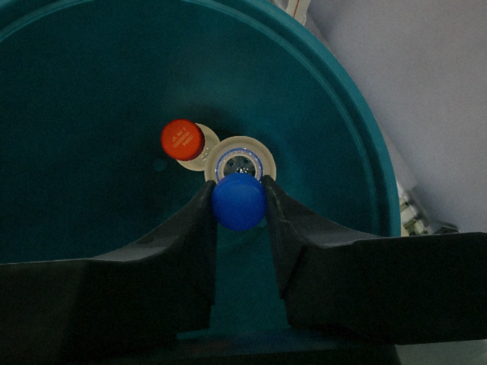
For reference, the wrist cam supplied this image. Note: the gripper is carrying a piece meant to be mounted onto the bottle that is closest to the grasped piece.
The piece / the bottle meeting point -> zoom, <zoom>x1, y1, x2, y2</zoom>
<zoom>170, 120, 350, 300</zoom>
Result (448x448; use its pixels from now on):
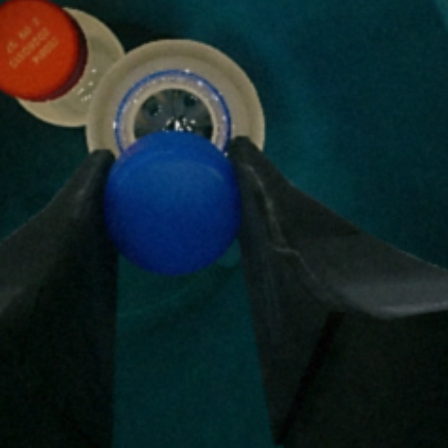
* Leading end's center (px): [172, 194]
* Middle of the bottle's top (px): [172, 127]
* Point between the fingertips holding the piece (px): [169, 136]
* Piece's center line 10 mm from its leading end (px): [173, 209]
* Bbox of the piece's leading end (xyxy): [106, 130, 237, 254]
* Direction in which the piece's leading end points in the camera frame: [-0.04, -0.27, 0.96]

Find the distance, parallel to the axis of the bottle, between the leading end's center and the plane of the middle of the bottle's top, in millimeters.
Unclear from nearly end-on: probably 2 to 17 mm. A side view would help.
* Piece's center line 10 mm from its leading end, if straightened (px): [171, 199]
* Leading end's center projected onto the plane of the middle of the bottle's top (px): [172, 191]
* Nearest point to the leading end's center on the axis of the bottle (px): [171, 127]

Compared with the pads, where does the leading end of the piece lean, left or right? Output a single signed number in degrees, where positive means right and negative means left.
-1

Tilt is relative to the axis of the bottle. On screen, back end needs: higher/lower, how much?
Higher, 13°

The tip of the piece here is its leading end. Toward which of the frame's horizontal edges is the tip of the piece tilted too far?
Toward the top edge

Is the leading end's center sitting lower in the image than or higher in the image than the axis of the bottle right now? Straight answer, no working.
Lower

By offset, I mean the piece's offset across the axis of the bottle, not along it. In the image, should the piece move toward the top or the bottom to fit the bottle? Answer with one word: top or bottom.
top

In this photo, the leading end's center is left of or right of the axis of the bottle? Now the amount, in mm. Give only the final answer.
0.1 mm right

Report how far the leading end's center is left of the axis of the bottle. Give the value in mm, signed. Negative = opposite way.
-0.1
